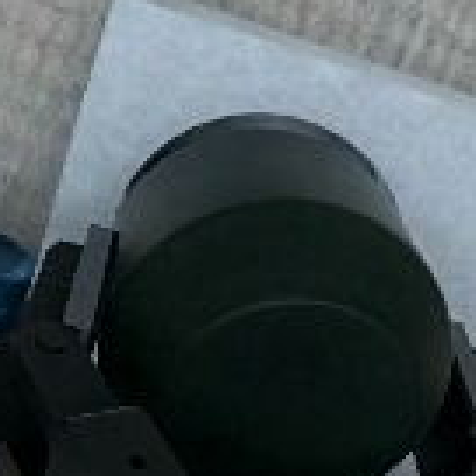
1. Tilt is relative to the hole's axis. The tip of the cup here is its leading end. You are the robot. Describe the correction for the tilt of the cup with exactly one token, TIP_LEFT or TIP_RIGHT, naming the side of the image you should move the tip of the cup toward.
TIP_RIGHT

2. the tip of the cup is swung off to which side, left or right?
left
